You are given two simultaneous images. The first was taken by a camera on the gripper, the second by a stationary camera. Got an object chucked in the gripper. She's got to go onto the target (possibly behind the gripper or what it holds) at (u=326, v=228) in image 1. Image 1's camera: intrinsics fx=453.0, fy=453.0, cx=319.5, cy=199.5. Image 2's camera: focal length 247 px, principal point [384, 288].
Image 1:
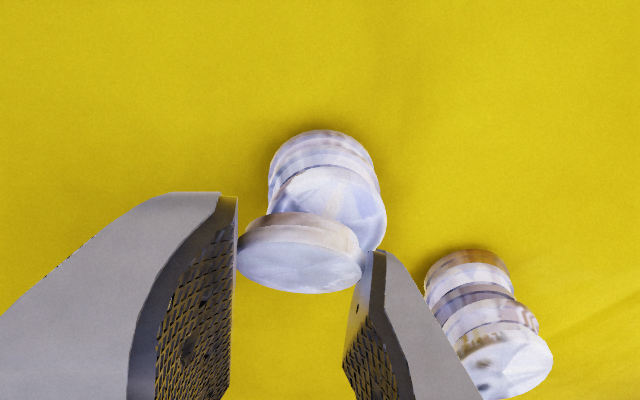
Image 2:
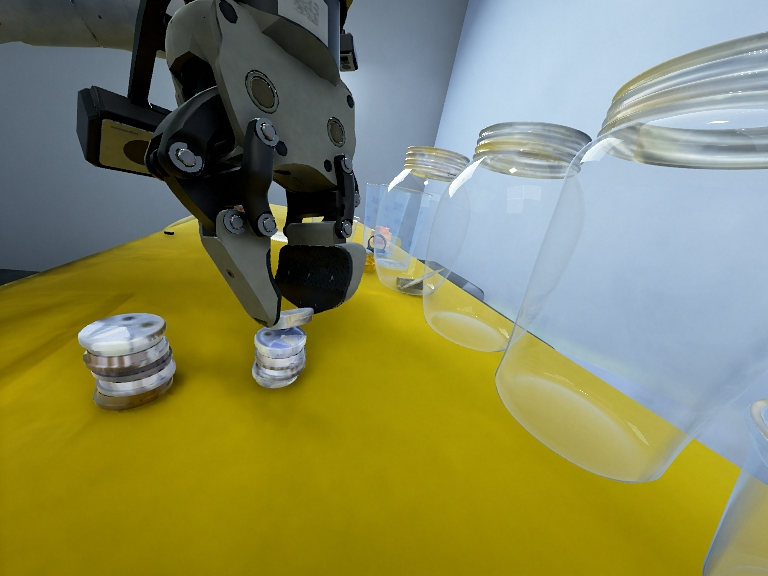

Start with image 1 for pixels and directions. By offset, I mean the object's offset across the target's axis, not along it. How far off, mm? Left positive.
5 mm
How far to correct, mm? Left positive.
-5 mm
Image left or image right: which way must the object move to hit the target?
Image right
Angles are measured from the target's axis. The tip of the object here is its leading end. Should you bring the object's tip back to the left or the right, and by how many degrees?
The left, 6°
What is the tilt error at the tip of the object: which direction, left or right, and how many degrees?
Right, 6°
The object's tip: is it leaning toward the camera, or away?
toward
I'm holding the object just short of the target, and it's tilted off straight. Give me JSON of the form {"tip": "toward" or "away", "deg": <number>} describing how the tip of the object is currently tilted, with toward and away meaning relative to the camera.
{"tip": "toward", "deg": 23}
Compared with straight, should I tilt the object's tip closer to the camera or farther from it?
Farther from the camera.
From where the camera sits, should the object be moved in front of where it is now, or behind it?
behind
